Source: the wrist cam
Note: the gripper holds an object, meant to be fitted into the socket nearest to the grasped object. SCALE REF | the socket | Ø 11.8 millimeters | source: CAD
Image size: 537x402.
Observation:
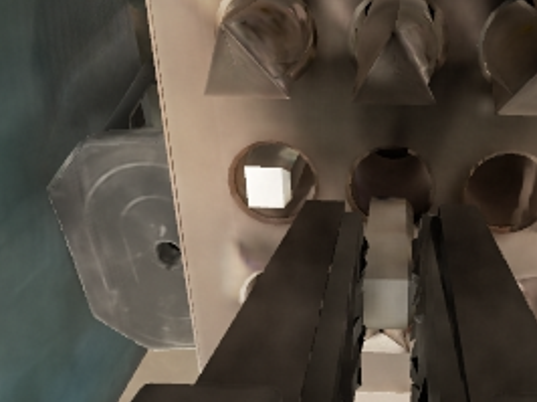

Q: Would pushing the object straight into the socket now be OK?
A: Not yet. Swing the object's rear end 4.9 degrees to the far side, pivoting on its leading end. Move the object 4 mm to the near side. Then guide it straight in.

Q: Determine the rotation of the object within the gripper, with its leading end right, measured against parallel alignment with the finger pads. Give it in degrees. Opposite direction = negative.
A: 0.0

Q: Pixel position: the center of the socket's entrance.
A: x=390, y=189

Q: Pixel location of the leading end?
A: x=391, y=216

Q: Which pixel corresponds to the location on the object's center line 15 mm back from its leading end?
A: x=390, y=259

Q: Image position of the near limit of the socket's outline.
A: x=392, y=149

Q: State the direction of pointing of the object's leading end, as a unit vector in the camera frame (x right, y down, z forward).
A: [0.00, -0.40, 0.91]

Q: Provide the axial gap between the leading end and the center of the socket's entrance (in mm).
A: 1

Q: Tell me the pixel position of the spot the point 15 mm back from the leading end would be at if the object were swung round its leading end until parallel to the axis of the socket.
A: x=389, y=268

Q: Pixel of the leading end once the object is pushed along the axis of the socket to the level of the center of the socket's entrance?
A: x=391, y=213
